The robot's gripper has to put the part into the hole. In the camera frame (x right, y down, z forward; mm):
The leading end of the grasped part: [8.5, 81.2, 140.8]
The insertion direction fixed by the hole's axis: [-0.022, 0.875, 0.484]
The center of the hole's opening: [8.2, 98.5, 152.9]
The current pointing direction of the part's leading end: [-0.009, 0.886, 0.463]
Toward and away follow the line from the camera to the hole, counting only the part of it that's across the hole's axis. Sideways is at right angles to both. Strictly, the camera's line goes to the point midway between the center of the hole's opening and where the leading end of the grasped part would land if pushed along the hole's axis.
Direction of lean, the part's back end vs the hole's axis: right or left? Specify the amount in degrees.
1° left
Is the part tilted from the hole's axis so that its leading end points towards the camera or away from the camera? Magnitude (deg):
1° towards
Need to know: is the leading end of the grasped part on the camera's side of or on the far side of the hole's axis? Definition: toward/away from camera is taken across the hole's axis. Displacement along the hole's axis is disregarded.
camera's side
